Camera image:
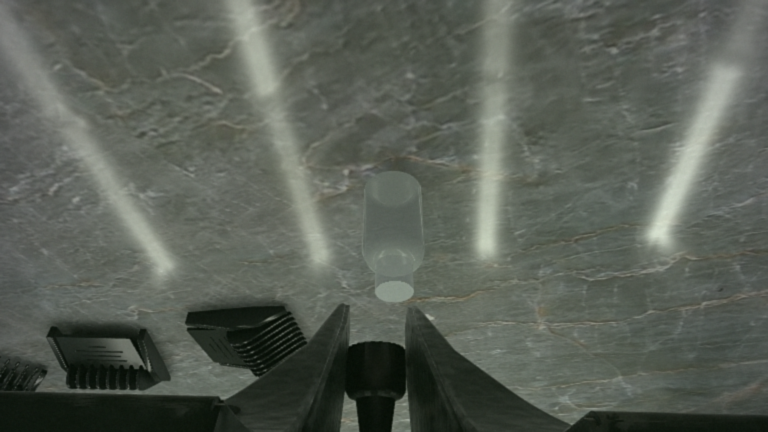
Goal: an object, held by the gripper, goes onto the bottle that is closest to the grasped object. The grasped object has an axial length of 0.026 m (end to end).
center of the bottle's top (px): (394, 292)
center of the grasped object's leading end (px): (375, 349)
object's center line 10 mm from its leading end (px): (375, 389)
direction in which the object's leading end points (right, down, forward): [0.00, -0.86, 0.50]
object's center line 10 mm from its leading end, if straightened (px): (375, 386)
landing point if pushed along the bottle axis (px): (376, 275)
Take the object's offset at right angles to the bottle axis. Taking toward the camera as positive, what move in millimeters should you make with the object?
-8.4 mm
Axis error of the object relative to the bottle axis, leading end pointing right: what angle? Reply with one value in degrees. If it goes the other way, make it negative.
0
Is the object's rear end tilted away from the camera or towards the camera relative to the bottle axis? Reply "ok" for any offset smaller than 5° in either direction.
away
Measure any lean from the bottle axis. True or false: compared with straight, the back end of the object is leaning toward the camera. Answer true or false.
false
